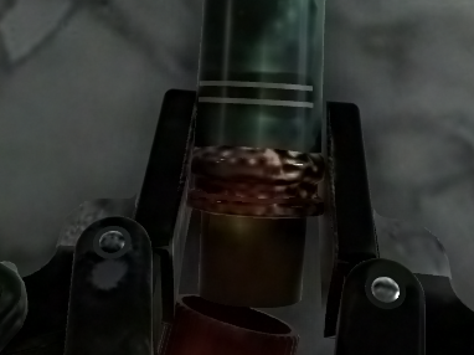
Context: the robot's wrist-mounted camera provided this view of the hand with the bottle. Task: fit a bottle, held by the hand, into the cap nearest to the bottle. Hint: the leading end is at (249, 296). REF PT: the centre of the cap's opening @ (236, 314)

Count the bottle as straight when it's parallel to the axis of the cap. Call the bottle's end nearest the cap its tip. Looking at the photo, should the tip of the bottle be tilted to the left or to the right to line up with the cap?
To the left.

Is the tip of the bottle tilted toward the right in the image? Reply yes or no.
yes

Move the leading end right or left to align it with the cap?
Left

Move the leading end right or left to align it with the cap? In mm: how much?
1.6 mm left

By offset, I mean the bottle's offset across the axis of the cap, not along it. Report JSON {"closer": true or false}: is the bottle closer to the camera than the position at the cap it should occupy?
{"closer": false}

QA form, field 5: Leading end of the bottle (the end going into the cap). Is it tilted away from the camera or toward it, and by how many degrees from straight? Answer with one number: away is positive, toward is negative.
3°

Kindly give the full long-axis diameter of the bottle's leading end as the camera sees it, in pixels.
104

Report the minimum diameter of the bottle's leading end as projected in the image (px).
23

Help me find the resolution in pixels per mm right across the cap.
5.7

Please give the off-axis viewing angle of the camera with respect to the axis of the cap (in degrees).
80

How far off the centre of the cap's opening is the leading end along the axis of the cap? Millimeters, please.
2.7 mm

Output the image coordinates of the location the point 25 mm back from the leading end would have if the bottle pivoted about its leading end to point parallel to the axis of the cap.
(282, 157)

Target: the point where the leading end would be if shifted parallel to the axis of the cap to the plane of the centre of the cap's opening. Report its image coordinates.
(245, 312)
